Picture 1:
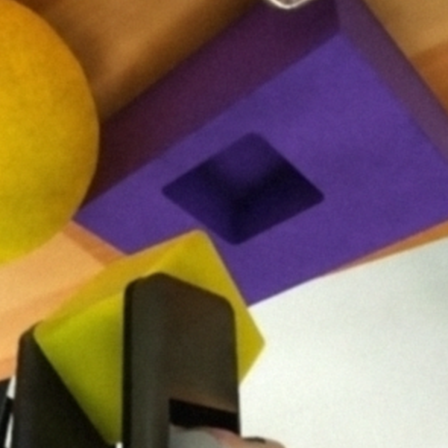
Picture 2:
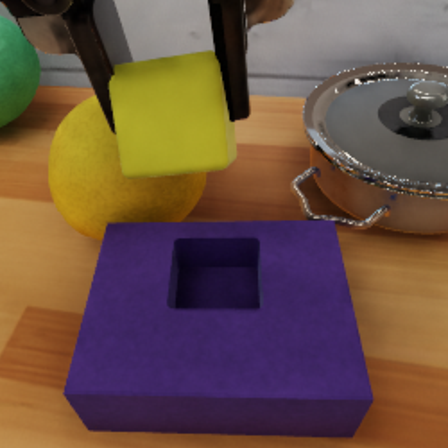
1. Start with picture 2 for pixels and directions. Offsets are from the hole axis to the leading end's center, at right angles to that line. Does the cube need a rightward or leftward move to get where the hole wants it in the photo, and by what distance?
Rightward, 7.0 mm
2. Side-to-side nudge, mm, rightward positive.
7.0 mm
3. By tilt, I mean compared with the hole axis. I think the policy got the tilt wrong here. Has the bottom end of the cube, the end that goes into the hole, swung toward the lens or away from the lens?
toward
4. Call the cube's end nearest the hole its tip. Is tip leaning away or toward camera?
toward
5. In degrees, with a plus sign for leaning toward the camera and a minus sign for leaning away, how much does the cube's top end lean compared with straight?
-33°
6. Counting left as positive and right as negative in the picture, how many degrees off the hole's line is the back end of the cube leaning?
2°
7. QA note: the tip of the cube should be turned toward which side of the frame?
Left
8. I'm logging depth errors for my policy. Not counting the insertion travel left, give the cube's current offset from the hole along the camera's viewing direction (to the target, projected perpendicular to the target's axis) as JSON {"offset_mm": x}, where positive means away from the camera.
{"offset_mm": 11.6}
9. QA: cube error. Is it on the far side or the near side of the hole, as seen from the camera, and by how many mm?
Far side, 11.6 mm
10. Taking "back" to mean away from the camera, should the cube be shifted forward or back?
forward
